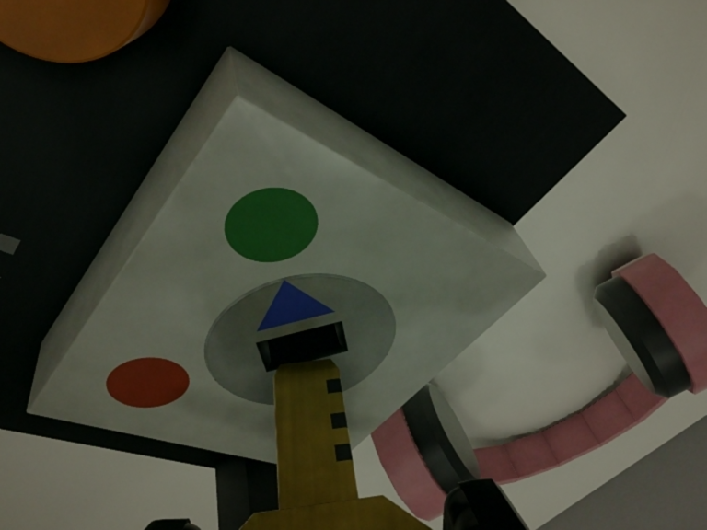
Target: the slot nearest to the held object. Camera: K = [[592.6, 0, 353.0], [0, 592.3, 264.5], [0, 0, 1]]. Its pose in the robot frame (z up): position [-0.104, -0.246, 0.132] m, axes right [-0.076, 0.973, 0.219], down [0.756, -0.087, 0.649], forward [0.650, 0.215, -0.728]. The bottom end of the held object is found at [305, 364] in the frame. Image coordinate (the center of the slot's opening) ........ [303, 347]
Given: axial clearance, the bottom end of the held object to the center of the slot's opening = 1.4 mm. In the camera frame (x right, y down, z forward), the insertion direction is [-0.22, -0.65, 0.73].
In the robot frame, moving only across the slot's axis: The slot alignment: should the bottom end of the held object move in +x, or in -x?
-x
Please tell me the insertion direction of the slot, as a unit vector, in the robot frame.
[0.00, 0.00, -1.00]
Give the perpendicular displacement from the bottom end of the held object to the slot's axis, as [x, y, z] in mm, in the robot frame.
[-2.6, -0.2, 0.0]
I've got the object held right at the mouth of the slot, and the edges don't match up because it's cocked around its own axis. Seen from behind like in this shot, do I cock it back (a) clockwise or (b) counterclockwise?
b
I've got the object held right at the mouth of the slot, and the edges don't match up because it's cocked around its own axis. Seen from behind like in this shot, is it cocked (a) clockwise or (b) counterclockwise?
a
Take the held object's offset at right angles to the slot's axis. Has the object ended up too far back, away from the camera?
Yes
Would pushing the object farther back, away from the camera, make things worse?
Yes
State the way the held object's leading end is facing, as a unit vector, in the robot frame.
[0.01, 0.08, -1.00]
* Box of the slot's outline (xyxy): [260, 324, 343, 368]
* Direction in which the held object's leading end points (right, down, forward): [-0.14, -0.65, 0.75]
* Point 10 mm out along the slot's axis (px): [314, 399]
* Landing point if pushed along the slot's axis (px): [304, 357]
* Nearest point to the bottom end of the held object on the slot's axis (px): [304, 354]
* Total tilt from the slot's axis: 5°
